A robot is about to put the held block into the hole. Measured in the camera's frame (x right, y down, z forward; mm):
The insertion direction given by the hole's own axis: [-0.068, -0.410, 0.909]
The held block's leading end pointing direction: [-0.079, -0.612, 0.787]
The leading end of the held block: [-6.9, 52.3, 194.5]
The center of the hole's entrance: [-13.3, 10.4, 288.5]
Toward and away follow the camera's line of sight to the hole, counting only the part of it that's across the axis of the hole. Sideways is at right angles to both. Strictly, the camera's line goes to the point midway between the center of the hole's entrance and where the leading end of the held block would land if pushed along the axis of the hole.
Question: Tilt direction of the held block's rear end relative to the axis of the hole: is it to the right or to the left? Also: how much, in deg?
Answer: 0°
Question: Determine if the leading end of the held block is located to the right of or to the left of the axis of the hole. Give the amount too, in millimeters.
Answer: 1 mm left
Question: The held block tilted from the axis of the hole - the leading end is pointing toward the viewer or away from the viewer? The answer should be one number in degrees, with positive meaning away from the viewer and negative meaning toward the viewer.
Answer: -14
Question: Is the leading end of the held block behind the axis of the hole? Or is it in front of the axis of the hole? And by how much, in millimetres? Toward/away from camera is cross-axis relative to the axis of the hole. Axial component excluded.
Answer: 1 mm in front
